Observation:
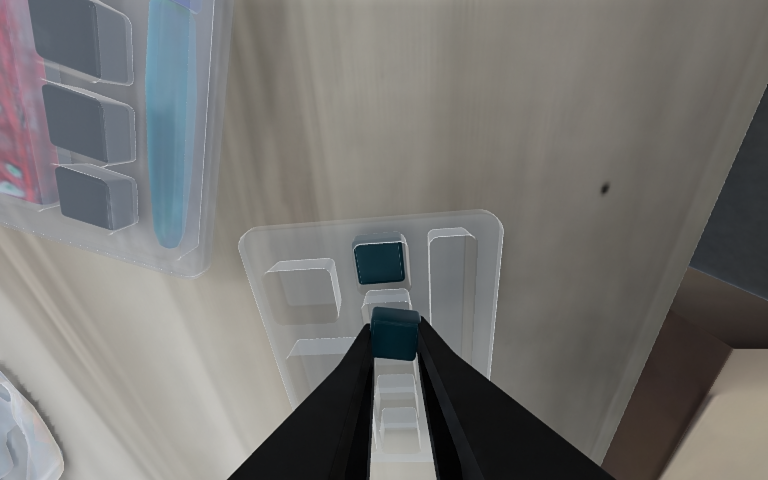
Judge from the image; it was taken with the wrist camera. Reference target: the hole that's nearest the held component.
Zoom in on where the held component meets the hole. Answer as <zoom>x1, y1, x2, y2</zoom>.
<zoom>350, 280, 460, 390</zoom>
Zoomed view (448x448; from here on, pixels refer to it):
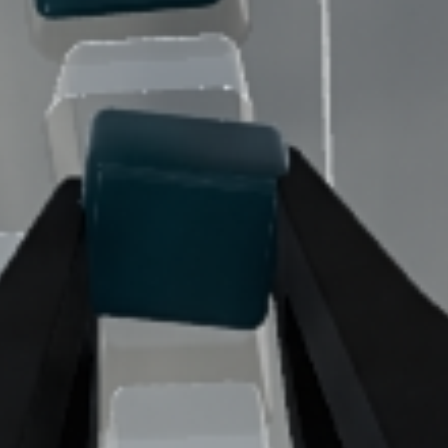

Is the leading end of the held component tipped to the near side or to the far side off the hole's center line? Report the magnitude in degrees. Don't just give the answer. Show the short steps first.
If it were straight, the held component would be seen about 41° from end-on
It's seen about 39° from end-on
Its rear end leans 41 - 39 = 2° to the near side, so its leading end points to the far side
Final answer: 2° to the far side

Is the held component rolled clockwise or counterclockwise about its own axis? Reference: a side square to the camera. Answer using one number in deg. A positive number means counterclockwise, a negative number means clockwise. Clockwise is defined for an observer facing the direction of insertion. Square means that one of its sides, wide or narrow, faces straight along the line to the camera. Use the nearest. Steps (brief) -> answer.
Across its leading end, its midline runs from (86, 176) to (271, 196)
Square to the camera, that would run from (85, 185) to (272, 187)
So it's rolled about 7° clockwise
Final answer: -7

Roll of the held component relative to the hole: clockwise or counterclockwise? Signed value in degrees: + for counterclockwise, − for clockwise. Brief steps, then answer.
Across its leading end, its midline runs from (86, 176) to (271, 196)
Matched to the hole, that would run from (86, 191) to (272, 181)
So it's rolled about 11° clockwise
Final answer: -11

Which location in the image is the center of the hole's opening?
(155, 182)

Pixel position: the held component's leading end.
(178, 186)

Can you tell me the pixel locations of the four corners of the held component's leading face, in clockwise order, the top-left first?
(93, 97), (285, 117), (258, 270), (78, 251)

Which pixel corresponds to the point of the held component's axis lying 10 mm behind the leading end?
(179, 253)

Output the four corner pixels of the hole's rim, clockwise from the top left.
(41, 99), (253, 88), (262, 259), (66, 268)

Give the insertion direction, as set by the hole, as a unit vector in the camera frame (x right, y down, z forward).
[0.03, -0.38, 0.93]

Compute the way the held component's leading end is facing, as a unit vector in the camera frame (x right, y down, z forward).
[0.03, -0.34, 0.94]

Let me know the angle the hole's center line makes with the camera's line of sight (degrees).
41

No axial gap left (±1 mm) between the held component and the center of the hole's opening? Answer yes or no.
Yes

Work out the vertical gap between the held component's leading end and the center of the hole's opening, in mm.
0.7

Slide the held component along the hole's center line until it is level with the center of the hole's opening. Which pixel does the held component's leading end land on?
(178, 182)

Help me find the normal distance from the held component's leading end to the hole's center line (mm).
2.5
